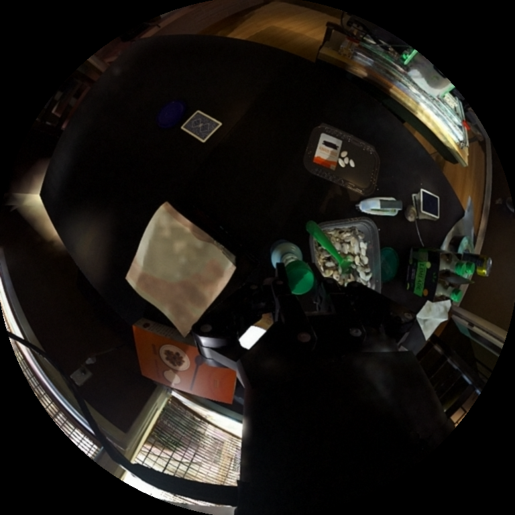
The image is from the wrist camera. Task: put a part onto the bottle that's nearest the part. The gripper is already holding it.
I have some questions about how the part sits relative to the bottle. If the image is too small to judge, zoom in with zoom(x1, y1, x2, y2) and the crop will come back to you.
zoom(240, 230, 340, 330)
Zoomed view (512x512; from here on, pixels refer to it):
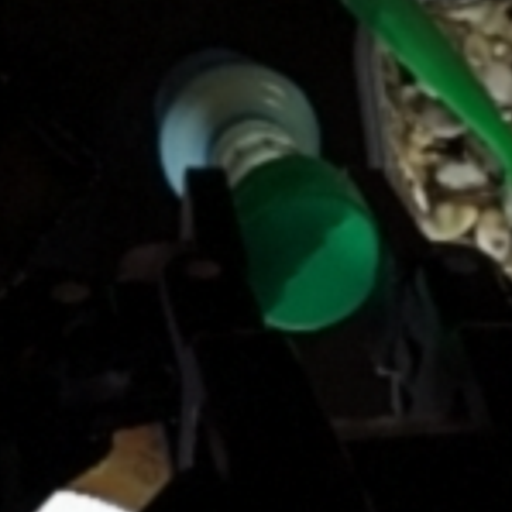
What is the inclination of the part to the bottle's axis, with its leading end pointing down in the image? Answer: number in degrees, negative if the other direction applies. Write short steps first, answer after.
Leading end at x=290, y=220
10 mm back along its center line: x=300, y=243
If it were straight, that would be at x=299, y=234
The difference has a component of 8.6 px down in the image
At about 5.77 px/mm, that's 8.6 / 5.77 = 1.5 mm
Its back end leans asin(1.5 / 10) = 9° that way, so its leading end points up in the image
=> -9
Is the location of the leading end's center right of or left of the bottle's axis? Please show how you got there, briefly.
Leading end at x=290, y=220, bottle at x=271, y=190
Gap along the axis ≈ 44.9 mm
Pushed straight on, it lands at x=258, y=173
Its miss has a component of 13.4 px left
Scale that way ≈ 4.37 px/mm
Offset = 13.4 / 4.37 = 3.1 mm
=> left
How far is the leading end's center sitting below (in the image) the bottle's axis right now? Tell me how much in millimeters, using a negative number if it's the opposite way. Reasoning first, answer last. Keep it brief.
Leading end at x=290, y=220, bottle at x=271, y=190
Gap along the axis ≈ 44.9 mm
Pushed straight on, it lands at x=258, y=173
Its miss has a component of 16.1 px up in the image
Scale that way ≈ 4.35 px/mm
Offset = 16.1 / 4.35 = 3.7 mm
=> -3.7
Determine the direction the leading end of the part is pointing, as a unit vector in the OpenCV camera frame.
[0.03, -0.30, 0.95]
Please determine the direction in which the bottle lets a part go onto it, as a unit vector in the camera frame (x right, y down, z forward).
[0.06, -0.15, 0.99]
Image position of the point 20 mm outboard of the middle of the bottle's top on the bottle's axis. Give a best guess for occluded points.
x=285, y=209
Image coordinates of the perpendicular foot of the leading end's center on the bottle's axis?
x=305, y=240
